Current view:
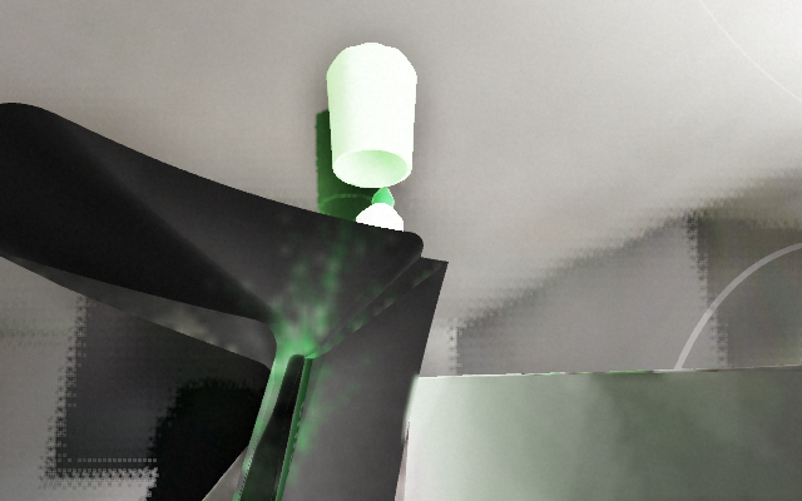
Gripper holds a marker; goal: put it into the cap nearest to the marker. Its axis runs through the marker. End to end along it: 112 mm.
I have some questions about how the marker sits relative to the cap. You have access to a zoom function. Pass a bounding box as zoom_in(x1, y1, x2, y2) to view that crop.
zoom_in(330, 100, 480, 250)
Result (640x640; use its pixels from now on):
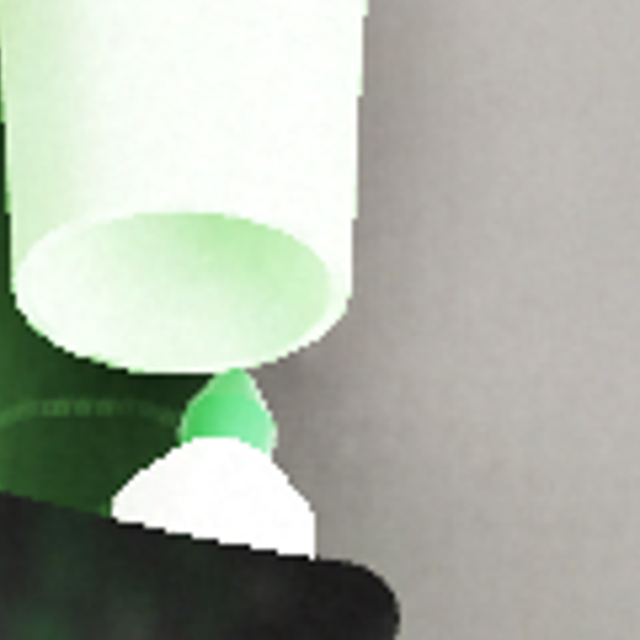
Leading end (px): [235, 378]
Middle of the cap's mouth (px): [182, 294]
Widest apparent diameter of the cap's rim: 303 px
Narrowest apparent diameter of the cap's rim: 156 px
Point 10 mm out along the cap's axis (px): [184, 487]
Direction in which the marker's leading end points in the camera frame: [0.09, -0.81, 0.58]
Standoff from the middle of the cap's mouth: 3 mm
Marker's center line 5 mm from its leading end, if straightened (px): [236, 472]
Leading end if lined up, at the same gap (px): [183, 345]
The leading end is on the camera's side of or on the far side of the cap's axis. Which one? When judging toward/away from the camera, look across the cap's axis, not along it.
Far side
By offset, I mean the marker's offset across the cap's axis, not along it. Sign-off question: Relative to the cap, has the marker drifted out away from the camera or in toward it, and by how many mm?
Out away from the camera, 3 mm
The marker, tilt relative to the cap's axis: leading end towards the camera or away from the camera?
Away
